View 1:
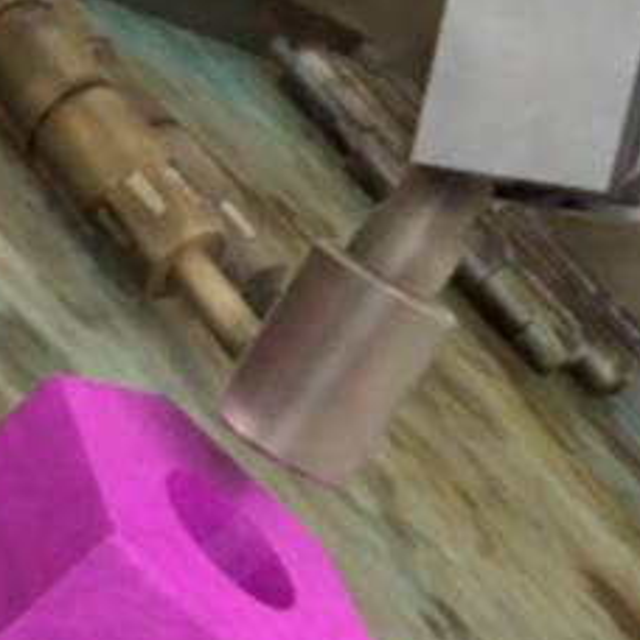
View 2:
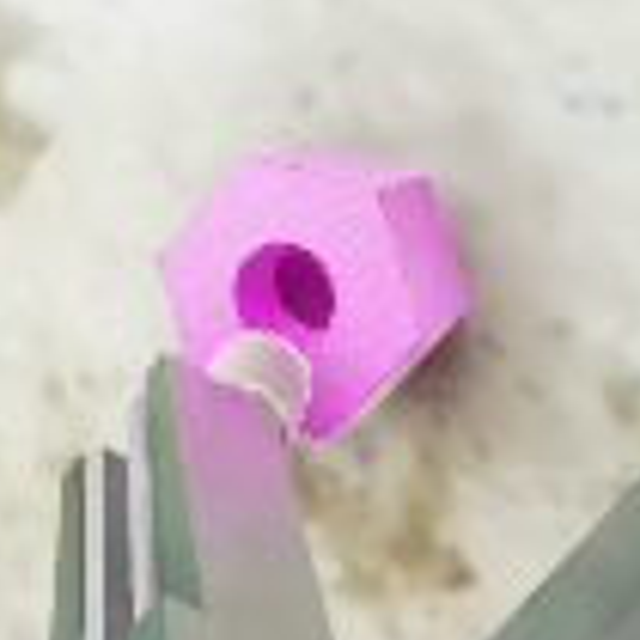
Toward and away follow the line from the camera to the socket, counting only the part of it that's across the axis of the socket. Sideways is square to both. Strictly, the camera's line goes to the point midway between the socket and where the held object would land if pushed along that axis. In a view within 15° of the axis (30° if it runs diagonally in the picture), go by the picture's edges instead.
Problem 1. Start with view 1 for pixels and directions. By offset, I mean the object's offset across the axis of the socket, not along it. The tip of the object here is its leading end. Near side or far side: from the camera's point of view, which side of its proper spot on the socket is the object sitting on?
Far side
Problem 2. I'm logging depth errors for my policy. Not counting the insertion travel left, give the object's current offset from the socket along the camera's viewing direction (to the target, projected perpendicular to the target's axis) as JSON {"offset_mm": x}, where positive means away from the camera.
{"offset_mm": 9.8}
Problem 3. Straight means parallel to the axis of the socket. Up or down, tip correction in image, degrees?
Up 15°
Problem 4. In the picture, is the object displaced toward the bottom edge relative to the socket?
No
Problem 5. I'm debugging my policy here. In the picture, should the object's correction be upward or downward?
Downward
